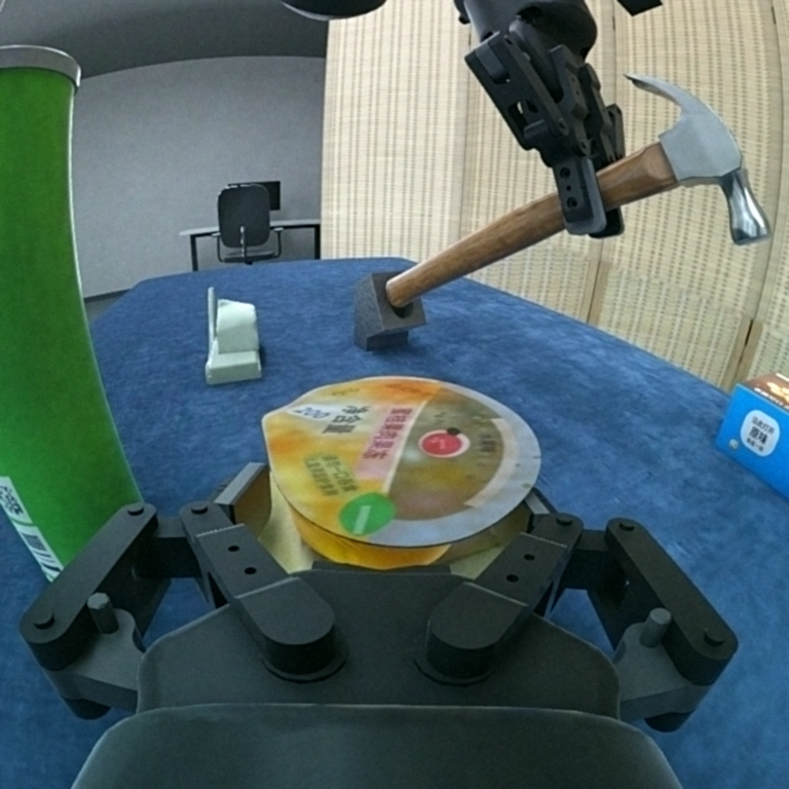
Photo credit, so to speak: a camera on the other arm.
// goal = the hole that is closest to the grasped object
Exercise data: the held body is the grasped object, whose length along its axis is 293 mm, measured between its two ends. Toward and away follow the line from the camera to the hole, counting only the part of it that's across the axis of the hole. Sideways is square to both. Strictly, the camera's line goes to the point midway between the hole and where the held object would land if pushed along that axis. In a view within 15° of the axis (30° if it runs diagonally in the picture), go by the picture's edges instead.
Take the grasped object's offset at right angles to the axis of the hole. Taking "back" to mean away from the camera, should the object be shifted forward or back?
back
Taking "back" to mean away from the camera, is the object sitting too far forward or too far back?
too far forward
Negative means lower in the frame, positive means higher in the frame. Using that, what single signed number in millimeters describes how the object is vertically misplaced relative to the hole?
+8.8 mm
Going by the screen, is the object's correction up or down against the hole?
The correction is down on the screen.
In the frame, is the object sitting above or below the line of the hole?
Above
